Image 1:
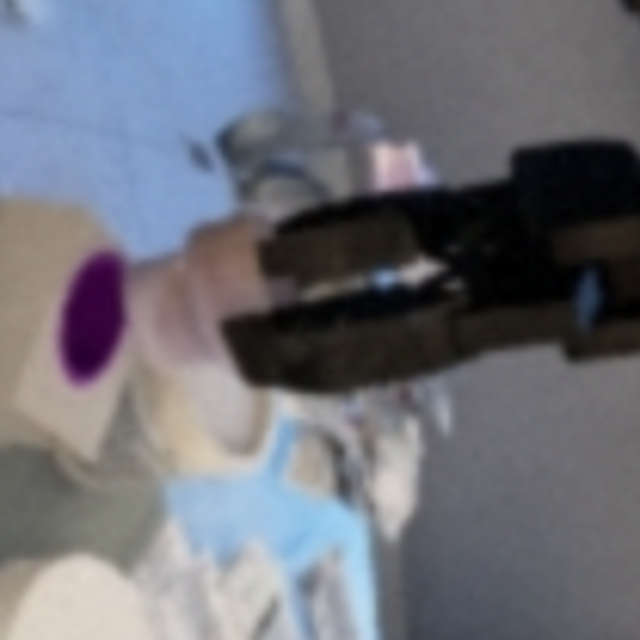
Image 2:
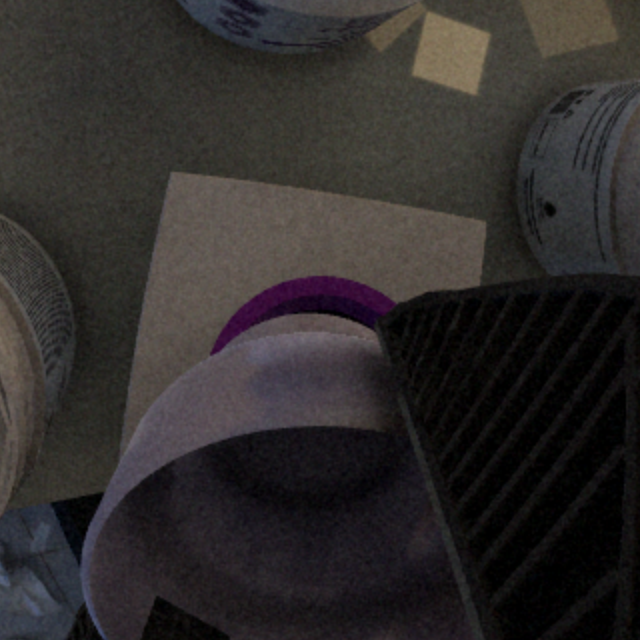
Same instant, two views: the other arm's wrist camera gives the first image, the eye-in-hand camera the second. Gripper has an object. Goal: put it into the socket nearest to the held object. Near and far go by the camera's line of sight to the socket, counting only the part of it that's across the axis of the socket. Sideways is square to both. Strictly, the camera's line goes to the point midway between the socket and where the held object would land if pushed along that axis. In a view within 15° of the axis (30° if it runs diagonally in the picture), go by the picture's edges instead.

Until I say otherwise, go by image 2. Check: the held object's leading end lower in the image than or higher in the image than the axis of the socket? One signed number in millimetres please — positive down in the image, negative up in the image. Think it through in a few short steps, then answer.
Leading end at [308, 413], socket at [321, 392]
Gap along the axis ≈ 18.8 mm
Pushed straight in, it lands at [308, 411]
Its miss has a component of 18.6 px down in the image
Scale that way ≈ 4.16 px/mm
Offset = 18.6 / 4.16 = 4.5 mm
Answer: 4.5
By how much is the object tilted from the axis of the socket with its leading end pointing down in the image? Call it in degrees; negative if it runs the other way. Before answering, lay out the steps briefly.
Leading end at [308, 413]
50 mm back along its center line: [315, 589]
If it were straight, that would be at [308, 425]
The difference has a component of 172.1 px down in the image
At about 7.38 px/mm, that's 172.1 / 7.38 = 23.3 mm
Its tail end leans asin(23.3 / 50) = 28° that way, so its leading end points up in the image
Answer: -28
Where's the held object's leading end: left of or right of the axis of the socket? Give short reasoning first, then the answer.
Leading end at [308, 413], socket at [321, 392]
Gap along the axis ≈ 18.8 mm
Pushed straight in, it lands at [308, 411]
Its miss has a component of 12.9 px left
Scale that way ≈ 4.16 px/mm
Offset = 12.9 / 4.16 = 3.1 mm
Answer: Left
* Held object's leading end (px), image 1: [144, 320]
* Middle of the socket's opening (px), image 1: [95, 318]
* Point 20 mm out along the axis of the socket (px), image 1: [140, 329]
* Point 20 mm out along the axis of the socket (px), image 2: [323, 392]
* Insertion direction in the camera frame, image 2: [-0.07, 0.05, 1.00]
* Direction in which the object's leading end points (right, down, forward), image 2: [-0.07, -0.43, 0.90]
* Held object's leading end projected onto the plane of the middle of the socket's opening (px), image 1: [101, 310]
